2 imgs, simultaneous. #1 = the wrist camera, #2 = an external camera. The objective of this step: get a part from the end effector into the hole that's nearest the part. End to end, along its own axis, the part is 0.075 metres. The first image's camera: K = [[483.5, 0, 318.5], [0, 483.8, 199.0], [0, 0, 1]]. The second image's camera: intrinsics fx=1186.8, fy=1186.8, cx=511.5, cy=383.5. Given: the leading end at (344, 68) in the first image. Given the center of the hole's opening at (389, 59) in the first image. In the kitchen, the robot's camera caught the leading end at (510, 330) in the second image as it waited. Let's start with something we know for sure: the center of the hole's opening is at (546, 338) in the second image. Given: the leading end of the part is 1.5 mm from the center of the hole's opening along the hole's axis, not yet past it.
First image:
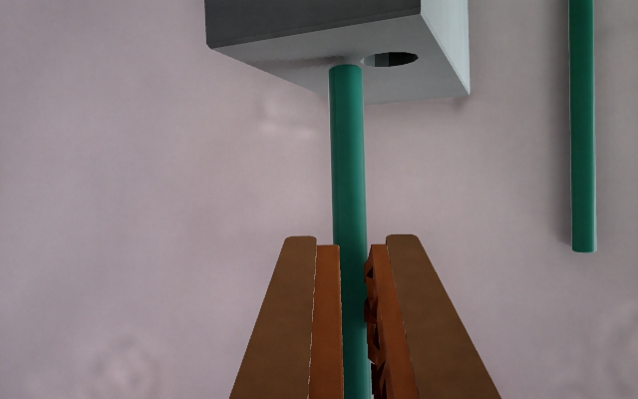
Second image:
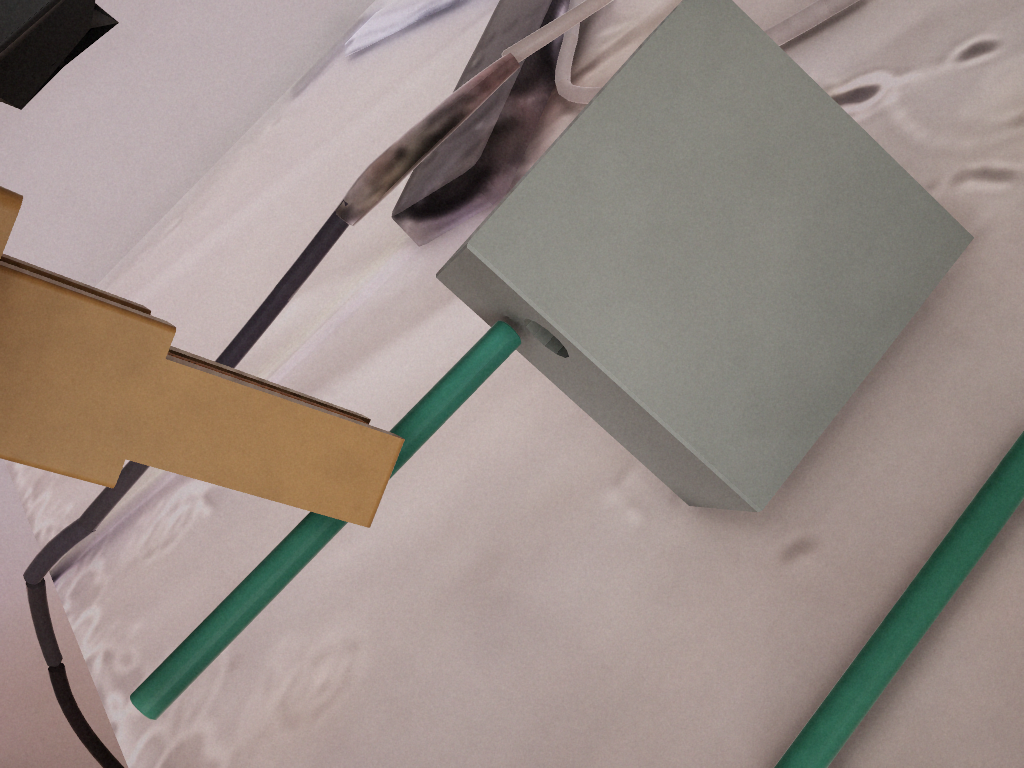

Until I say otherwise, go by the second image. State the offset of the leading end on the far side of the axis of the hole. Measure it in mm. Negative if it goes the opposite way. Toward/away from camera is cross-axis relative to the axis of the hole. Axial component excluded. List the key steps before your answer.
The second image: leading end at (510, 330), hole at (546, 338)
The first image: leading end at (344, 68), hole at (389, 59)
Let g be the gap along the axis, d the offset away from the second image's camera, and s the offset to the right in the second image
s ≈ -4.7 mm
In the second image it looks 2.6 mm out along the axis: 0.97 g + 0.24 d = 2.6
In the first image it looks -6.4 mm across the axis (right is positive): -0.94 d + 0.34 s = -6.4
Solving: g = 1.4 mm, d = 5.1 mm
Final answer: +5.1
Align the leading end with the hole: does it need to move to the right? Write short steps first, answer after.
Leading end at (510, 330), hole at (546, 338)
Gap along the axis ≈ 1.5 mm
Pushed straight in, it lands at (516, 323)
Its miss has a component of 31.8 px to the left
Scale that way ≈ 6.7 px/mm
Offset = 31.8 / 6.7 = 4.7 mm
Final answer: Yes
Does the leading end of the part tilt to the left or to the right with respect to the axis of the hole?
Right
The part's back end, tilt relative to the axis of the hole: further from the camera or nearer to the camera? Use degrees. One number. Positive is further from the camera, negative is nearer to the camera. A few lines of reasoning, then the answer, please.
If it were straight, the part would be seen about 77° from end-on
It's seen about 76° from end-on
Its back end leans 77 - 76 = 1° nearer to the camera, so its leading end points further from the camera
Final answer: -1
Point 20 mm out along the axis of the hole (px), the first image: (393, 194)
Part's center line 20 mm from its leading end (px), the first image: (348, 206)
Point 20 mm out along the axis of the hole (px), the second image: (458, 440)
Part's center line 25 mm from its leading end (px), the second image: (395, 449)
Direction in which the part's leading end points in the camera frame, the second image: [0.68, -0.70, 0.22]
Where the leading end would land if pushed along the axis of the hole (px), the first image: (344, 58)
